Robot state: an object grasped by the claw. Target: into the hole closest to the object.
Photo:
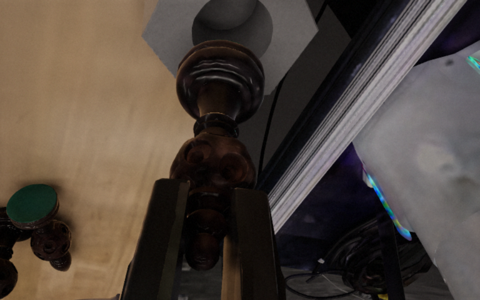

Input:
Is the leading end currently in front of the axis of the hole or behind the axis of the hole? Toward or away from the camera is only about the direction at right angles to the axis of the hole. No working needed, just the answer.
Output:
In front
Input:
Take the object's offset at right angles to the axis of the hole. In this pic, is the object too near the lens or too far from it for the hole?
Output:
Too near
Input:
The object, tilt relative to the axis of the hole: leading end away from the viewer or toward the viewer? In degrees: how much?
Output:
2.0 degrees away
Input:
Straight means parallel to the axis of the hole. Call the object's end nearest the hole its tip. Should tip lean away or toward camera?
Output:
toward
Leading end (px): (221, 77)
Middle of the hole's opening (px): (232, 34)
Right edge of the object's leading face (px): (264, 71)
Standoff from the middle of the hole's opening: 31 mm
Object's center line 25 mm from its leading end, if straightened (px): (230, 126)
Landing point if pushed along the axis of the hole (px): (213, 33)
